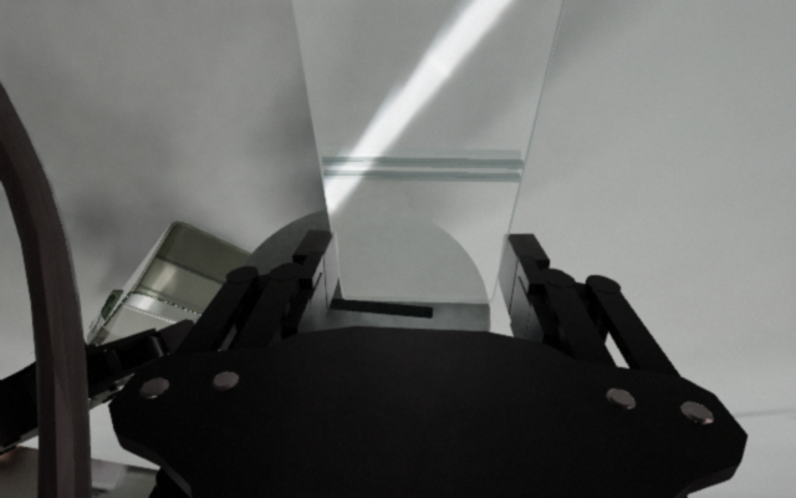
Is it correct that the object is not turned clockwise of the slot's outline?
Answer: Yes
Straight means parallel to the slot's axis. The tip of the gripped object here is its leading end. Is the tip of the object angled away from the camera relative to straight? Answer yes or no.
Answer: no
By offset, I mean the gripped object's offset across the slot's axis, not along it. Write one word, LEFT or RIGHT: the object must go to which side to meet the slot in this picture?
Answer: LEFT
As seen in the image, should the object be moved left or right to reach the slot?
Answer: Left
